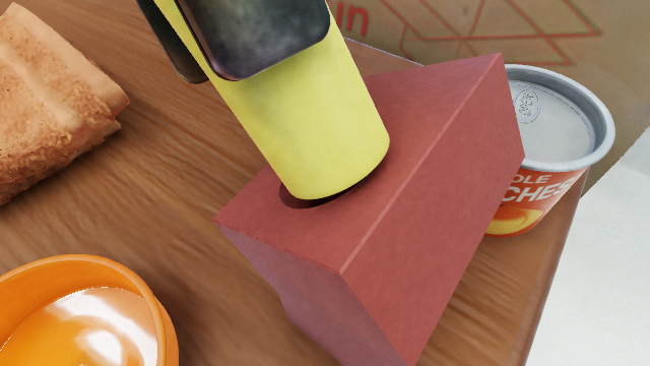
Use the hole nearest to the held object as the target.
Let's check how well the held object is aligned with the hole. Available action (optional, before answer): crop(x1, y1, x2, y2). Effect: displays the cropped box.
crop(210, 10, 470, 270)
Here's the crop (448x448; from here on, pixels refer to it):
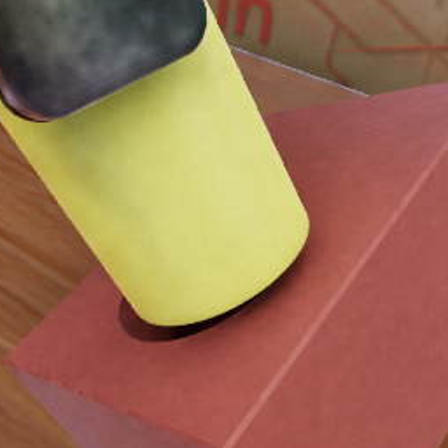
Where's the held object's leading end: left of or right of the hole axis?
right
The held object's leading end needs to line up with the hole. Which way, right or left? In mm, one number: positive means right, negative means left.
-3.4
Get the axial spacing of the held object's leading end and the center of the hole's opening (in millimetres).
3.0 mm
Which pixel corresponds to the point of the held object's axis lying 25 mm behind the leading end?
(133, 113)
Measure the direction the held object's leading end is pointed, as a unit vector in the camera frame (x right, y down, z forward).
[0.47, 0.74, 0.49]
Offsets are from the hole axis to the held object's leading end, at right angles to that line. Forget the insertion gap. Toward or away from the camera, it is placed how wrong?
Too much toward the camera
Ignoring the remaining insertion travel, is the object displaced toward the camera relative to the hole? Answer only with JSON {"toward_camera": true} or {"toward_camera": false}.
{"toward_camera": true}
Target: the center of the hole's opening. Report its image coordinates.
(200, 272)
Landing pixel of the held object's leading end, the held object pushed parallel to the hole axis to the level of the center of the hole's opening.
(226, 274)
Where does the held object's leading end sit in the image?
(218, 259)
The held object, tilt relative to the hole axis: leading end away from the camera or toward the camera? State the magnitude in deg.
toward, 1°
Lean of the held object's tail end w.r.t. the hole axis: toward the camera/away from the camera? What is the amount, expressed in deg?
away, 1°
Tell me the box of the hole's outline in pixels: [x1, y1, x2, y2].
[118, 213, 290, 341]
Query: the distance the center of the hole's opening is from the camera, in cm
9.7 cm
